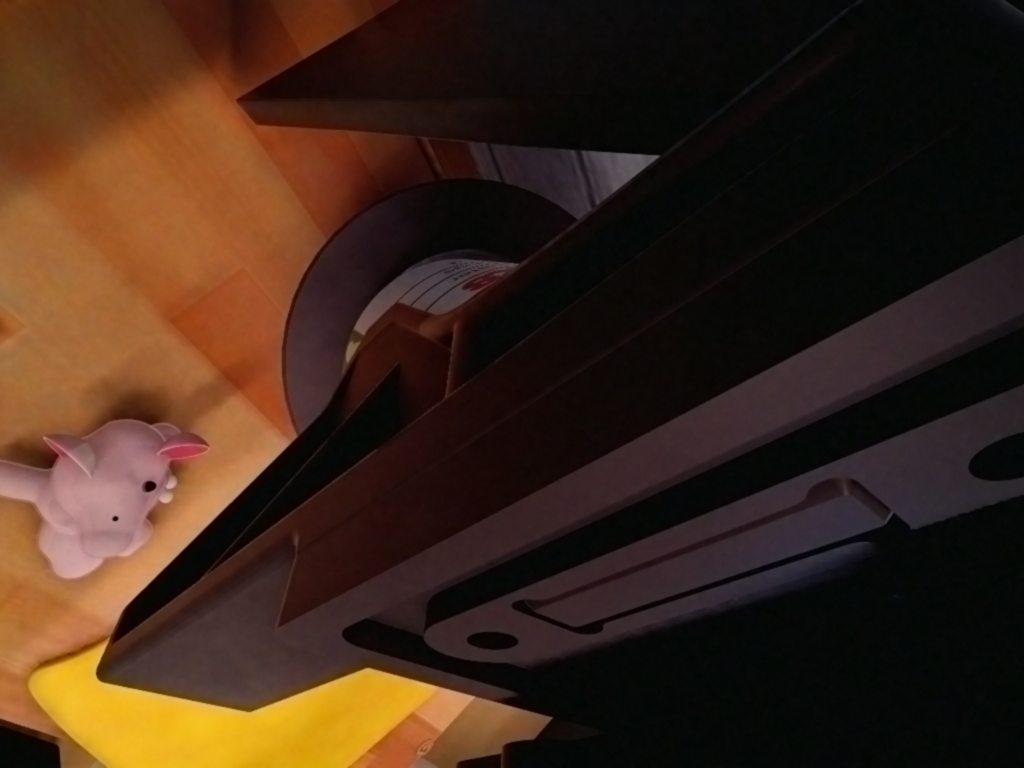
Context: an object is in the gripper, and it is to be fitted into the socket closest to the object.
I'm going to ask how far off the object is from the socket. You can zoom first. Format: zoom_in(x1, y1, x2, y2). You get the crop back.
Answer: zoom_in(200, 70, 640, 510)
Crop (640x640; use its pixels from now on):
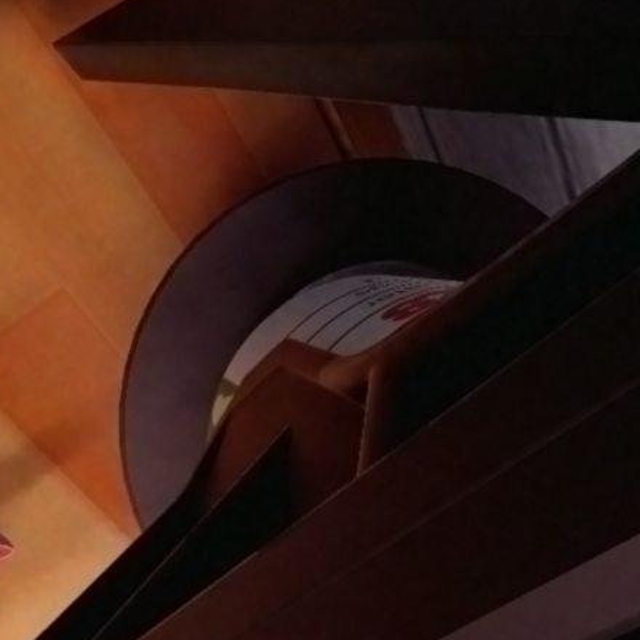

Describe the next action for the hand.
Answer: Tilt the object's back end 13° left and 7° up in the image, pivoting on its leading end. Shift the object 6.7 mm right and 1.8 mm up in the image. Then guide it straight in.
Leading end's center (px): (375, 445)
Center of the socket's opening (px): (400, 430)
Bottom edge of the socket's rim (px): (401, 594)
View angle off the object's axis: 25°
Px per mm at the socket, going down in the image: 4.8

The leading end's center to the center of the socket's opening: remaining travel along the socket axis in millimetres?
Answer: Hard to tell from nearly end-on: probably 3 to 23 mm. A look from the side would settle it.
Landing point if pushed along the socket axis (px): (368, 440)
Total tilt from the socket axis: 14°
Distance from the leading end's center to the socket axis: 6.9 mm
